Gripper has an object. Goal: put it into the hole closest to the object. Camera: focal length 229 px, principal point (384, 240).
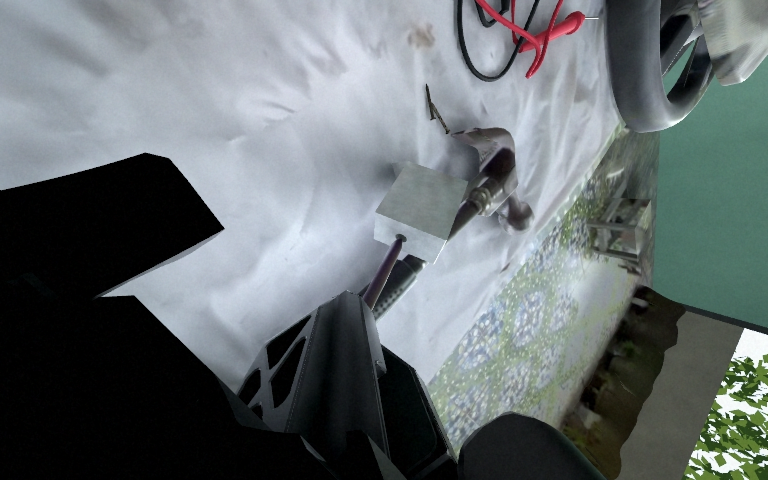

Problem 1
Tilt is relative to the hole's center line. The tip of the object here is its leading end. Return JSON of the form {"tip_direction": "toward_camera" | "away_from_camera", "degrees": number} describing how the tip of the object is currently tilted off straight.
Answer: {"tip_direction": "away_from_camera", "degrees": 5}
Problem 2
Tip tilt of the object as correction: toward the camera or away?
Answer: As correction, the tip should be tilted 5° toward the camera.
